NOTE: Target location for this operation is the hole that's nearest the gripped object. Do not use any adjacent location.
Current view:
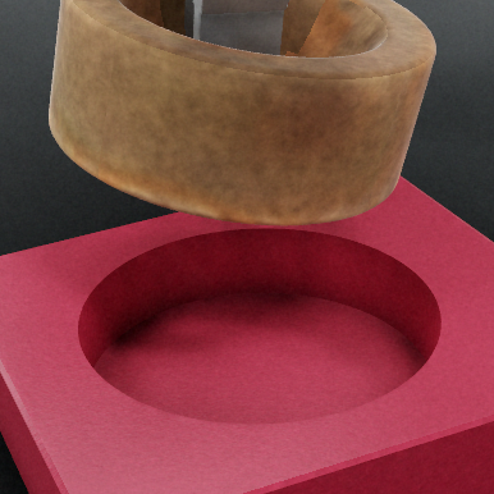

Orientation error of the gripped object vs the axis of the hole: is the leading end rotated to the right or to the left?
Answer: left

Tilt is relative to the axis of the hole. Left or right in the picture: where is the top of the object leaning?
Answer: Right

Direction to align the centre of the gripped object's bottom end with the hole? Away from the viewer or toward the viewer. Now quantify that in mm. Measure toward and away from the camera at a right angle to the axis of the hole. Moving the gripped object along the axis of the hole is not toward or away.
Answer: toward, 22 mm

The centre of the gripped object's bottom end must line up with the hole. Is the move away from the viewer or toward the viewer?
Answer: toward

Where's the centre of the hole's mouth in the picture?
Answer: [256, 313]

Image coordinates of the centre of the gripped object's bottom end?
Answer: [222, 143]

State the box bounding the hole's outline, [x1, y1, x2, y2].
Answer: [78, 228, 440, 424]

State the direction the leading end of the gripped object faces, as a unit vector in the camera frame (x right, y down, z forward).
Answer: [-0.13, 0.82, 0.56]

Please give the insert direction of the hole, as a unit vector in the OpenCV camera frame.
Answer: [0.08, 0.82, 0.56]

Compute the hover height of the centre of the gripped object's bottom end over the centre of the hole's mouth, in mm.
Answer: 31 mm

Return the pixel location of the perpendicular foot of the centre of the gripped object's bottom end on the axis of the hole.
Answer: [253, 186]

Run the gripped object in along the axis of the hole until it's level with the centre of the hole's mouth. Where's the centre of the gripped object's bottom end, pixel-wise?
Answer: [227, 264]
